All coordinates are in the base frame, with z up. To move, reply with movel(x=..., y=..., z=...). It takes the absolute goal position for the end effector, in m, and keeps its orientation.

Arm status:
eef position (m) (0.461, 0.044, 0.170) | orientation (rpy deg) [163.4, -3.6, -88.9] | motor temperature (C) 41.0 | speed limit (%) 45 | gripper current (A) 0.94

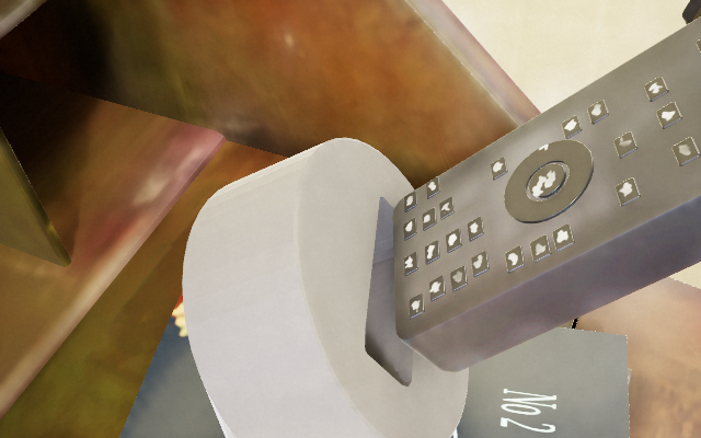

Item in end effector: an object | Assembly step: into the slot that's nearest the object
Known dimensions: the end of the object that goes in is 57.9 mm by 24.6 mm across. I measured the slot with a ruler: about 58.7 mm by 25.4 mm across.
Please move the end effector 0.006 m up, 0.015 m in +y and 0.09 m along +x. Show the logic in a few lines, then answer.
Now at (0.461, 0.044, 0.170)
Move by (0.090, 0.015, 0.006)
x: 0.461 + 0.090 = 0.551
y: 0.044 + 0.015 = 0.059
z: 0.170 + 0.006 = 0.176
=> movel(x=0.551, y=0.059, z=0.176)
